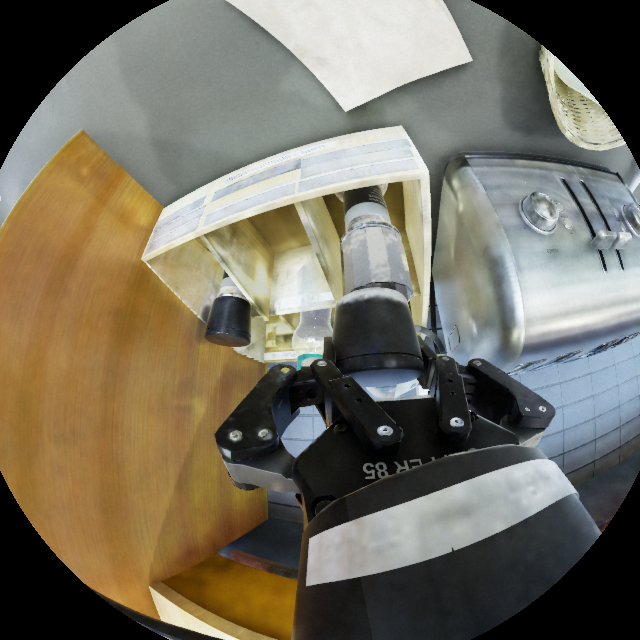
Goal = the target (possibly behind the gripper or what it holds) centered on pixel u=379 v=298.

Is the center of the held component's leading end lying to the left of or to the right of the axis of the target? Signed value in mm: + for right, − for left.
-6.2
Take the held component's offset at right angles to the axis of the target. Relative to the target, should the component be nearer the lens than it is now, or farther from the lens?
Farther
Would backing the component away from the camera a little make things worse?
No
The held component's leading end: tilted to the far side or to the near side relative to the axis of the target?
far side
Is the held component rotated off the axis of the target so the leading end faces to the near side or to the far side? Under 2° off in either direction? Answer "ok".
far side
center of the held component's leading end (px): [371, 306]
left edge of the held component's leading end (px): [336, 309]
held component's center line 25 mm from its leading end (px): [374, 339]
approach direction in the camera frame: [0.00, -0.93, 0.37]
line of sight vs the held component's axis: 62°
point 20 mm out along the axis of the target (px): [382, 324]
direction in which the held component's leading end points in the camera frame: [0.02, -0.91, 0.42]
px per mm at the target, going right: 1.4
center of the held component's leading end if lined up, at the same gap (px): [380, 307]
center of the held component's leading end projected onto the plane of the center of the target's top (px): [370, 297]
